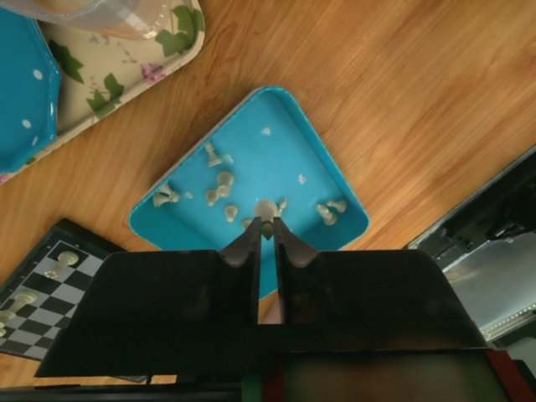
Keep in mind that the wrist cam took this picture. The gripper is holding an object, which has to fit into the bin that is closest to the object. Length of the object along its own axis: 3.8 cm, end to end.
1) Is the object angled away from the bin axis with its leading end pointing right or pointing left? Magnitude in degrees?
Right, 4 deg
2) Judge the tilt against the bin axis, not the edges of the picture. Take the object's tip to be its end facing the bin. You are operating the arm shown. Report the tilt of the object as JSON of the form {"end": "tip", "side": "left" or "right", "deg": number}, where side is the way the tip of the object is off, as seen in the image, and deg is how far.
{"end": "tip", "side": "right", "deg": 4}
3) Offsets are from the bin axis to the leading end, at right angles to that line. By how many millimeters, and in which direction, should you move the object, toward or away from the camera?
28 mm away from the camera
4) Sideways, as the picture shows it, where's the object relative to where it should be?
Too far right
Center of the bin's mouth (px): (261, 225)
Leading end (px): (265, 209)
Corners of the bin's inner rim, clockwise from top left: (120, 223), (278, 76), (374, 226), (252, 304)
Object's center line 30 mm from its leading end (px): (267, 231)
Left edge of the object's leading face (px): (253, 211)
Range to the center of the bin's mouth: 19.4 cm
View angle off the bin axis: 36 deg
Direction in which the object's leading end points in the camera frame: [-0.06, -0.50, 0.86]
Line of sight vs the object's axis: 33 deg
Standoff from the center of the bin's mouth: 17 mm
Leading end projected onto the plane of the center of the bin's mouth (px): (263, 200)
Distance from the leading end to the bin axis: 29 mm
